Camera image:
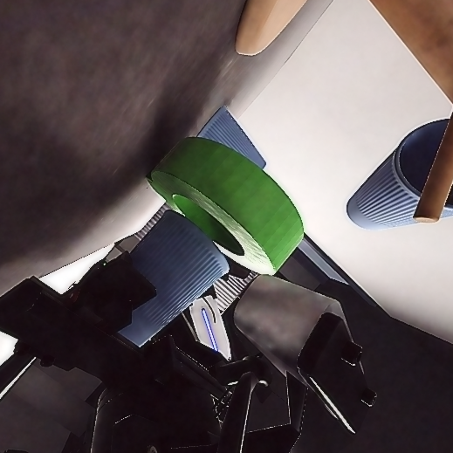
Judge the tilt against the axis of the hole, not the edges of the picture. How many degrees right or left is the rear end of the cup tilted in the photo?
3.8° left.

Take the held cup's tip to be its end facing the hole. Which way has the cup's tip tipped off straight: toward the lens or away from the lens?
Away from the lens, by 8.7°.

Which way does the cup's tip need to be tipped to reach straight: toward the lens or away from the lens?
Toward the lens, by 8.7°.

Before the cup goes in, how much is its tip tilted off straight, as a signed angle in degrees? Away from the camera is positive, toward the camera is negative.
+8.7°
